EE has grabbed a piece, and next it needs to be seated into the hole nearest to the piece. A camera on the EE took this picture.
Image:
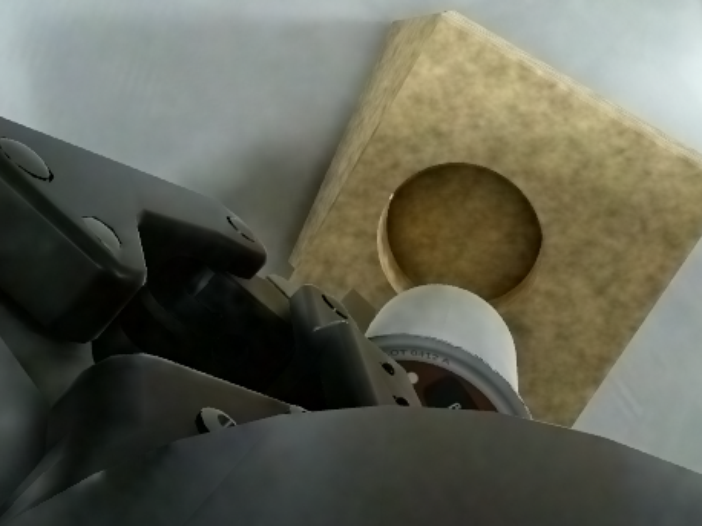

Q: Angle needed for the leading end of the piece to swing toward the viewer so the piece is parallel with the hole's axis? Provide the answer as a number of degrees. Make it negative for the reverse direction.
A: -1.0
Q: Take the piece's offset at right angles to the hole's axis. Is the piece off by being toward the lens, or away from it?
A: Away from the lens, 21.8 mm.
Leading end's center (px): (441, 354)
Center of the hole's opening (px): (458, 244)
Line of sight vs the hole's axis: 18.6 degrees
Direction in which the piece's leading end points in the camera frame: [0.17, -0.14, 0.97]
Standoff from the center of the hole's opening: 20.1 mm
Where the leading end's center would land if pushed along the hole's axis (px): (449, 321)
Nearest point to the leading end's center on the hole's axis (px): (451, 269)
